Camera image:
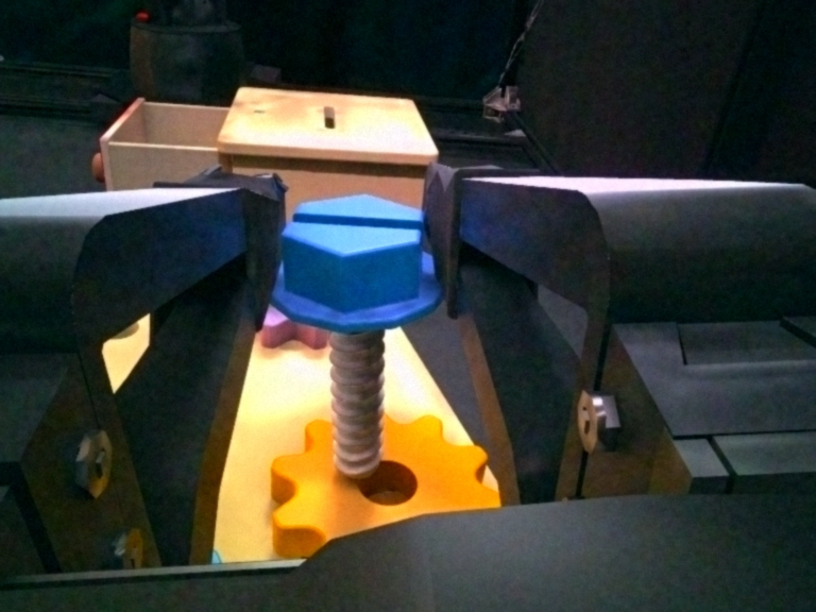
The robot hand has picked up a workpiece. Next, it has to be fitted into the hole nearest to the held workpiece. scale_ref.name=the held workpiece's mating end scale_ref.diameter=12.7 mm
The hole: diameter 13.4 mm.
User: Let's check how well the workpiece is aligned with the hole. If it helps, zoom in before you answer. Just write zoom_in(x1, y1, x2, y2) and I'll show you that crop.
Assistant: zoom_in(260, 230, 580, 550)
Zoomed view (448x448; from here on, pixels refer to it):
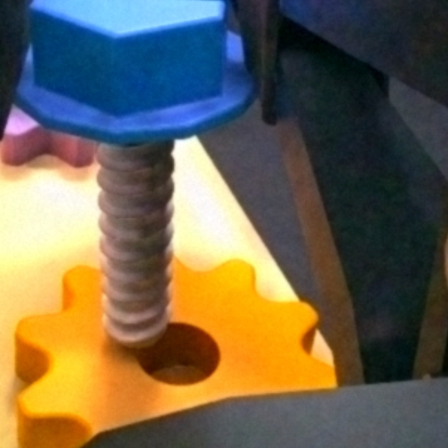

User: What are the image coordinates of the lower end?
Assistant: (137, 323)

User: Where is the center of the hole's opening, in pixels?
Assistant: (178, 352)

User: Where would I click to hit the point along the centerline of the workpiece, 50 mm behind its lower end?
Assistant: (133, 50)

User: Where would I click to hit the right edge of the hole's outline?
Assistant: (220, 356)

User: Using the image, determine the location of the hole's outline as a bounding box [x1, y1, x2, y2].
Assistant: [136, 322, 219, 384]

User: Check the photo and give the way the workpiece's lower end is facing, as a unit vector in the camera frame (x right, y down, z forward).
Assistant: [-0.03, 0.86, 0.51]

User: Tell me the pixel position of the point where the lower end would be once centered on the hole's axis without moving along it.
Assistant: (179, 338)

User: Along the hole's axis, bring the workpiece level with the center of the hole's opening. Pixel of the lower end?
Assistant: (135, 338)

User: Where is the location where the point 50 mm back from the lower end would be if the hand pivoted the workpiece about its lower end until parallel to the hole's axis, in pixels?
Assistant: (160, 52)

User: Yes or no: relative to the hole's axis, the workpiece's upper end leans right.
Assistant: No

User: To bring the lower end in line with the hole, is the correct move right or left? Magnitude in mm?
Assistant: Right, 7.1 mm

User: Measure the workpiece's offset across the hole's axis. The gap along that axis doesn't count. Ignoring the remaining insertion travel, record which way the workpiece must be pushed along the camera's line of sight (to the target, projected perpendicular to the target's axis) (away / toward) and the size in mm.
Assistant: Toward, 2.3 mm

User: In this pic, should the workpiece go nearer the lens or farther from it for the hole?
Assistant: Nearer
